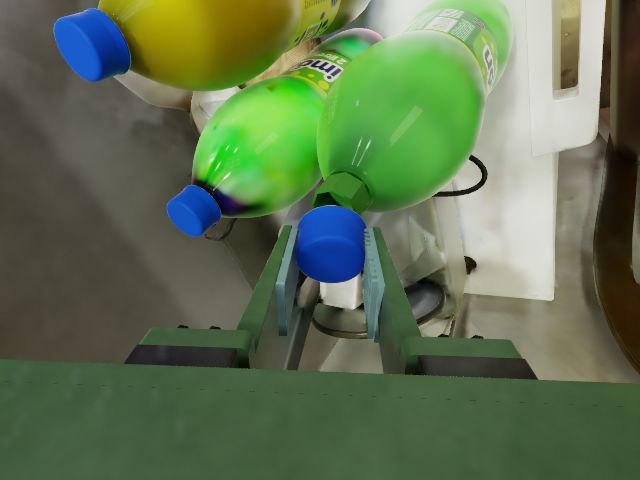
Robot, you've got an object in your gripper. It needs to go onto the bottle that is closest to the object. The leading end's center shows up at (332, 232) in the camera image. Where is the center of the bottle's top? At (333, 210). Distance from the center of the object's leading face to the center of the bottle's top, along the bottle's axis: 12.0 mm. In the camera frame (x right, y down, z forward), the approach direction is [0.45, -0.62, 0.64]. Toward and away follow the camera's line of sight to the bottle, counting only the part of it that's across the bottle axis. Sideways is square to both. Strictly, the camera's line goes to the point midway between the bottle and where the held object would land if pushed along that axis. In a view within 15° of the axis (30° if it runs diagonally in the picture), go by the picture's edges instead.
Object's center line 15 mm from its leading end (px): (330, 256)
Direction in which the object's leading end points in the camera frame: [0.05, -0.70, 0.71]
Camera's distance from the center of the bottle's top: 17.0 cm
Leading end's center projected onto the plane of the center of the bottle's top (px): (342, 217)
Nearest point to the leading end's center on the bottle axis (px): (322, 226)

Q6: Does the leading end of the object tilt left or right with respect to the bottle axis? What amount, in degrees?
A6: Left, 22°

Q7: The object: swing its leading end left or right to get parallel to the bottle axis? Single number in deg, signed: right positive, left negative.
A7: 22
